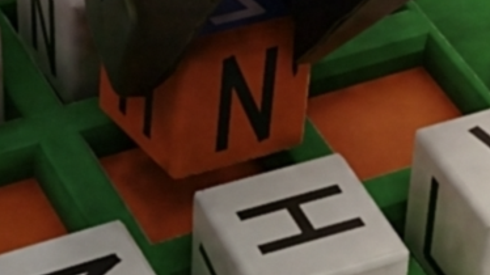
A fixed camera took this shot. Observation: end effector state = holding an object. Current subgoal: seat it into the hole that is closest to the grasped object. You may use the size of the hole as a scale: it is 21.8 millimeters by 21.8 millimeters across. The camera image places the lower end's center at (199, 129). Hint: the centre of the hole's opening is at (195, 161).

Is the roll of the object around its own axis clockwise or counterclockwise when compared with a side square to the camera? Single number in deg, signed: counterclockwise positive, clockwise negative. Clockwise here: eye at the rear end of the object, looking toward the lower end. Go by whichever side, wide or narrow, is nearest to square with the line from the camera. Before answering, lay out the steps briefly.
Across its lower end, its midline runs from (132, 146) to (264, 112)
Square to the camera, that would run from (122, 122) to (276, 135)
So it's rolled about 34° counterclockwise
Final answer: 34

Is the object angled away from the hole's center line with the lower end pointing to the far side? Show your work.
If it were straight, the object would be seen about 49° from end-on
It's seen about 58° from end-on
Its rear end leans 58 - 49 = 9° to the far side, so its lower end points to the near side
Final answer: no

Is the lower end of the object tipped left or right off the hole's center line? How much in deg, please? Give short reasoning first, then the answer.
Lower end at (199, 129)
10 mm back along its center line: (205, 62)
If it were straight, that would be at (201, 69)
The difference has a component of 3.6 px right
At about 7.87 px/mm, that's 3.6 / 7.87 = 0.5 mm
Its rear end leans asin(0.5 / 10) = 3° that way, so its lower end points left
Final answer: 3 degrees left

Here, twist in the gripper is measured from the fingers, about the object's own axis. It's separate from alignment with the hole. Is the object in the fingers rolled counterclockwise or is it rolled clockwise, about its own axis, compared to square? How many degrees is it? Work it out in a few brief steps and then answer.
Across its lower end, its midline runs from (132, 146) to (264, 112)
Square in the fingers, that would run from (126, 137) to (272, 120)
So it's rolled about 13° counterclockwise
Final answer: 13 degrees counterclockwise

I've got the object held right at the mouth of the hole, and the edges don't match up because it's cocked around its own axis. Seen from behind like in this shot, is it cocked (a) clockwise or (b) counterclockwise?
b

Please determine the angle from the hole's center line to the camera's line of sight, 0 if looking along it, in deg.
48

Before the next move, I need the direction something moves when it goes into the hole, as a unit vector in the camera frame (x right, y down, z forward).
[-0.02, 0.73, 0.68]

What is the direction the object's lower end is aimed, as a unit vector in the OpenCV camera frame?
[-0.07, 0.83, 0.56]

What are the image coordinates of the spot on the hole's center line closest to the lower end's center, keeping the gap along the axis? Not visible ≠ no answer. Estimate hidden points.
(196, 127)

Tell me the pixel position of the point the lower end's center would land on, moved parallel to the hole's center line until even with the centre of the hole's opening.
(198, 162)

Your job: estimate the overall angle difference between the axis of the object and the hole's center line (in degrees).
10
